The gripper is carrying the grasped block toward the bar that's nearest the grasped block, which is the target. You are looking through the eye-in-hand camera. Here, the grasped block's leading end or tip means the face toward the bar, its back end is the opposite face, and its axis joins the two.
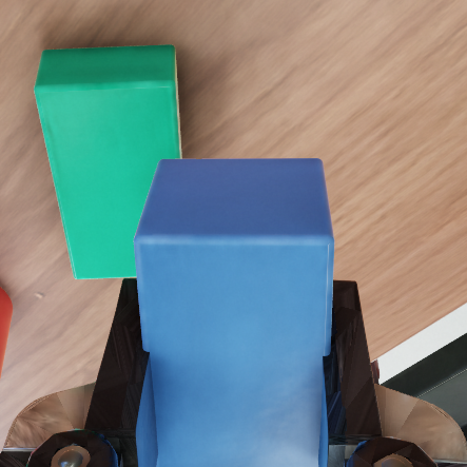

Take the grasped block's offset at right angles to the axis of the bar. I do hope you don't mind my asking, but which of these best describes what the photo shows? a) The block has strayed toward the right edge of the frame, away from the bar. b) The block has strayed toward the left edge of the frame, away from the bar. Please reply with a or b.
a
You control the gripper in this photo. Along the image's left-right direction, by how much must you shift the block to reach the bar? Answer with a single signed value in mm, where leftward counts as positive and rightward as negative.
+25.7 mm
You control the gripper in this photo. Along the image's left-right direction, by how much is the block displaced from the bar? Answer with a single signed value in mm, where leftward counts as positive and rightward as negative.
-25.7 mm
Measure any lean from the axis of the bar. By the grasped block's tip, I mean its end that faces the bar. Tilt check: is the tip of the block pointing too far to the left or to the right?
right
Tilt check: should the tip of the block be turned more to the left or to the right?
left
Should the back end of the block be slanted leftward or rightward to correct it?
It should be slanted rightward.
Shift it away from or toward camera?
Away
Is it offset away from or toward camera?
Toward
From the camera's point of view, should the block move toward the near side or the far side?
Toward the far side.
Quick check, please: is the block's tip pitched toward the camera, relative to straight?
No
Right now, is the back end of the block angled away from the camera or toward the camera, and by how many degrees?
Toward the camera, 17 degrees
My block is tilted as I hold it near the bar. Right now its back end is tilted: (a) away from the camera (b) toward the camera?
b
